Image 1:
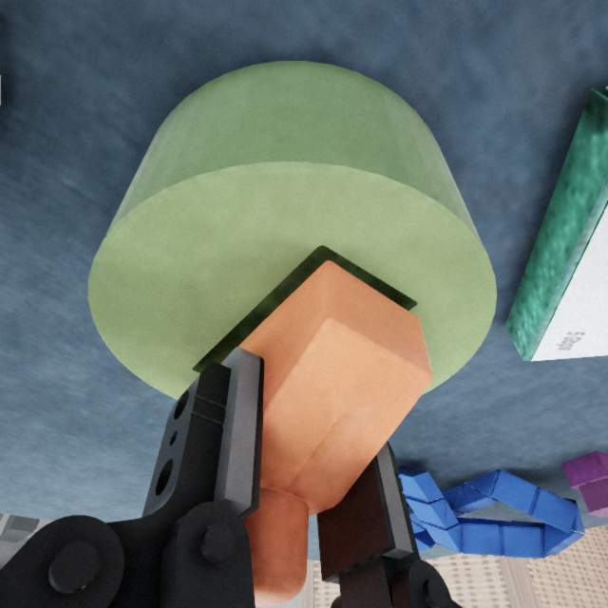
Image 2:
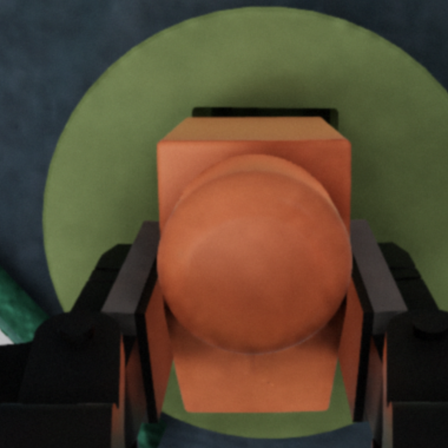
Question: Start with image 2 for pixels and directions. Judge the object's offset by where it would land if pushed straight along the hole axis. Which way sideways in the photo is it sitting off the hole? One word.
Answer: left
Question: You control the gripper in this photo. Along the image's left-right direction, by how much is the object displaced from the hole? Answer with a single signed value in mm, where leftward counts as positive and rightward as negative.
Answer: +1 mm
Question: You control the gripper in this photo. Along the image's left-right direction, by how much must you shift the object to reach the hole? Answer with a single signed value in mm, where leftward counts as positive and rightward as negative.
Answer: -1 mm
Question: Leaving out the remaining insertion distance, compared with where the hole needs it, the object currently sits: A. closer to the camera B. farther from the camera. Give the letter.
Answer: B
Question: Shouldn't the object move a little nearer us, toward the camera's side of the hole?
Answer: Yes
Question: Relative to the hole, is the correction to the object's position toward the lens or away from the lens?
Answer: Toward the lens
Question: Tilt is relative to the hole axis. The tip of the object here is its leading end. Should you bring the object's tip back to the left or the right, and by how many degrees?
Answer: The right, 3°
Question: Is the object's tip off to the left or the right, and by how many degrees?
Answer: The left, 3°
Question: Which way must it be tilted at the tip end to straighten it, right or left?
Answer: right
